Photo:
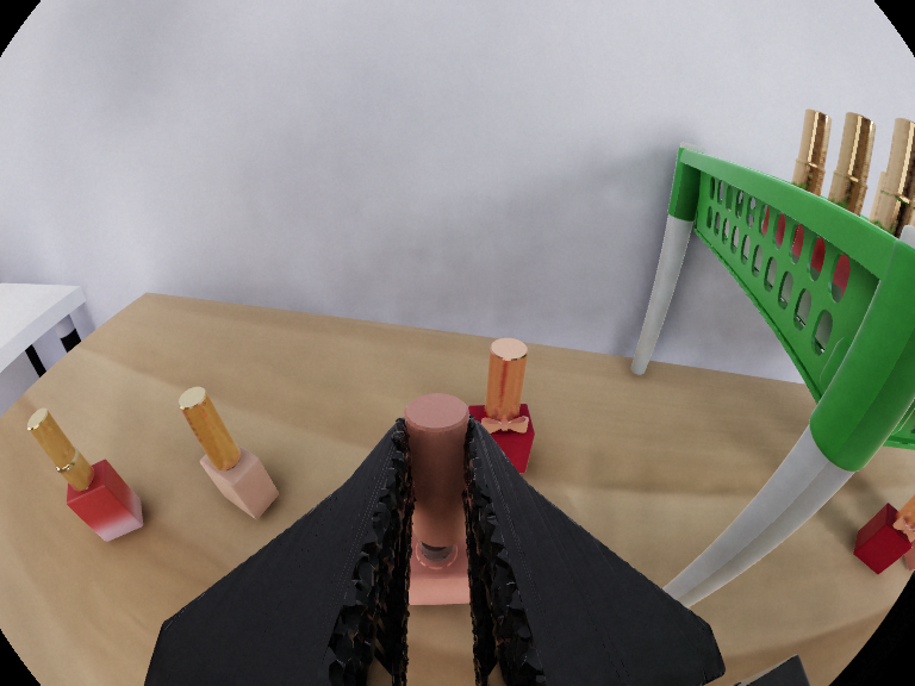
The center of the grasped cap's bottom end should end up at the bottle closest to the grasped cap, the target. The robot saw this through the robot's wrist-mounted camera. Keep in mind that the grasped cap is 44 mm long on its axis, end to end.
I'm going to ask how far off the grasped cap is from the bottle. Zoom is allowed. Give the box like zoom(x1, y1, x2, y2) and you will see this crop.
zoom(350, 440, 500, 590)
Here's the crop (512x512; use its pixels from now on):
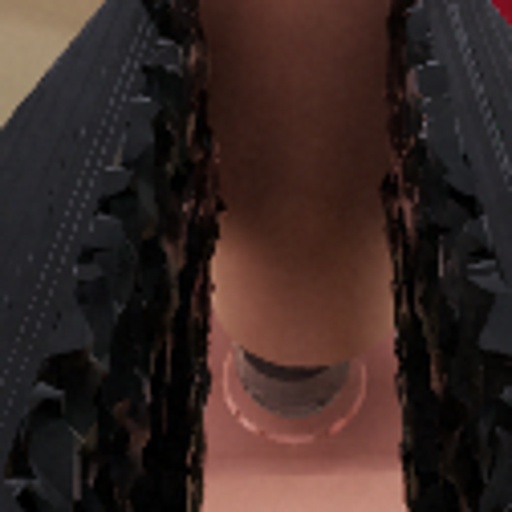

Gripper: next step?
Swing the grasped cap's back end 10 degrees toward the viewer, pivoting on its bottom. Move the grasped cap 2 mm to the left. Then slide it straight on.

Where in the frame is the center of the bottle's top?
(290, 336)

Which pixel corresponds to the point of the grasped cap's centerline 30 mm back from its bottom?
(298, 49)

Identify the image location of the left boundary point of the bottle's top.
(236, 338)

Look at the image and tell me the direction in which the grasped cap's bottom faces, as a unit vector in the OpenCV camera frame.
[0.00, 0.91, 0.42]

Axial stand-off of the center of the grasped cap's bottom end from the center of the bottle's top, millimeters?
10 mm

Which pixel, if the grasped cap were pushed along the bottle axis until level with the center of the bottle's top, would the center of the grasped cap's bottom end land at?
(311, 338)

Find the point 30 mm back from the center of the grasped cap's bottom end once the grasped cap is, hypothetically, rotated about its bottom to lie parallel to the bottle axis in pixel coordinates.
(298, 101)
